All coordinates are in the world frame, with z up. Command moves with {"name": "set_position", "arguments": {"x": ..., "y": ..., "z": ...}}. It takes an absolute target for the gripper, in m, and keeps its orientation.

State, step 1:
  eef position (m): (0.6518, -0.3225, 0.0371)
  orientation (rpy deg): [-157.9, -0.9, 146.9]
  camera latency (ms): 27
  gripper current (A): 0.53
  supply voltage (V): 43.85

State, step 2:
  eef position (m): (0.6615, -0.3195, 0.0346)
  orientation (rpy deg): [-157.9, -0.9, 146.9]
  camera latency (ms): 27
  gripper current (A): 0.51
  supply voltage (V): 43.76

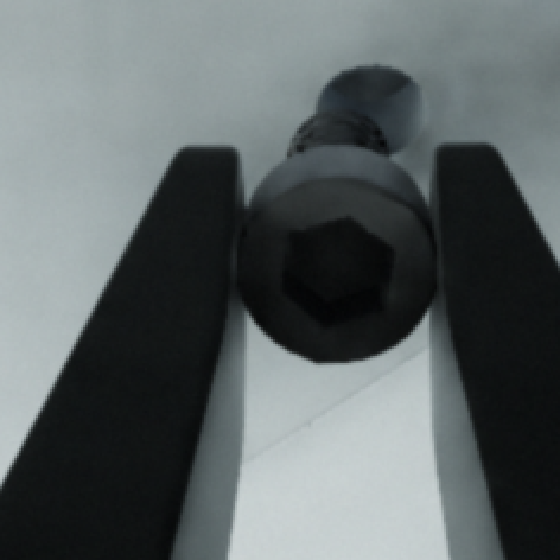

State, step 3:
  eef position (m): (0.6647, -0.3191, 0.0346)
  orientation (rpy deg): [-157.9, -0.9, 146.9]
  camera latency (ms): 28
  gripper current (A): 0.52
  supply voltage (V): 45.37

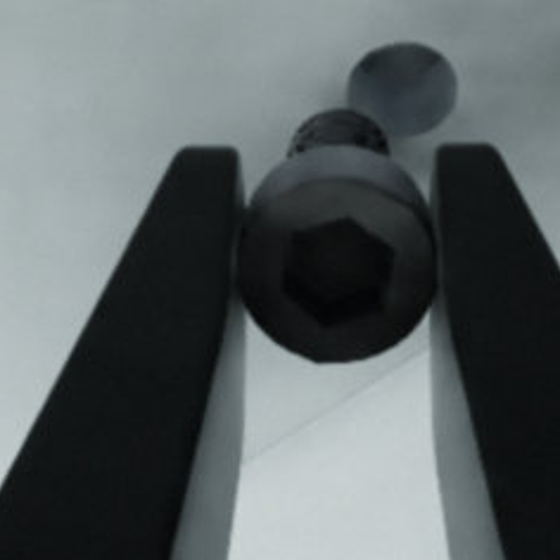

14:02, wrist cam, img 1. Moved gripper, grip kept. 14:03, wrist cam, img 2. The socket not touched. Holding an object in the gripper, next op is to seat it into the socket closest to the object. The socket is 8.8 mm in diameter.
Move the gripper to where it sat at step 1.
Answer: {"name": "set_position", "arguments": {"x": 0.6518, "y": -0.3225, "z": 0.0371}}
